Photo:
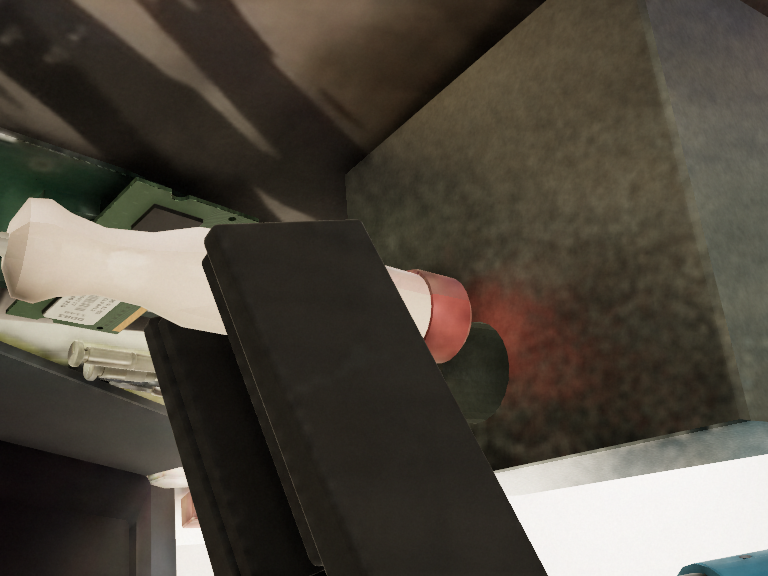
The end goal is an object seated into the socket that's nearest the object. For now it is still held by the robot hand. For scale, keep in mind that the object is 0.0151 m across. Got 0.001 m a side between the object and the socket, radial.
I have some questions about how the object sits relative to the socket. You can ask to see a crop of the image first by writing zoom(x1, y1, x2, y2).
zoom(110, 106, 580, 576)
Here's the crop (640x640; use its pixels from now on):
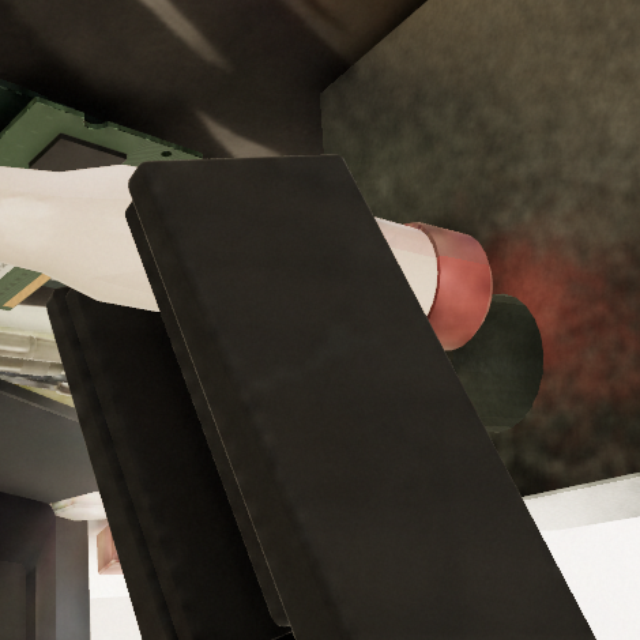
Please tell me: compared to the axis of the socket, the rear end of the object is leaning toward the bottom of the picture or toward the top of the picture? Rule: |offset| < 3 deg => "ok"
ok
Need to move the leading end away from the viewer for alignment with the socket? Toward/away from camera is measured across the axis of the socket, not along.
No
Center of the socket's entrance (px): (495, 362)
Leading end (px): (461, 293)
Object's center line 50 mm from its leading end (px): (65, 224)
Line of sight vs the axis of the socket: 49 deg
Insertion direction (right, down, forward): [0.83, 0.13, 0.55]
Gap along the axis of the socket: 3.9 mm
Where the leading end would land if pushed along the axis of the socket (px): (485, 296)
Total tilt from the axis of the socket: 2 deg
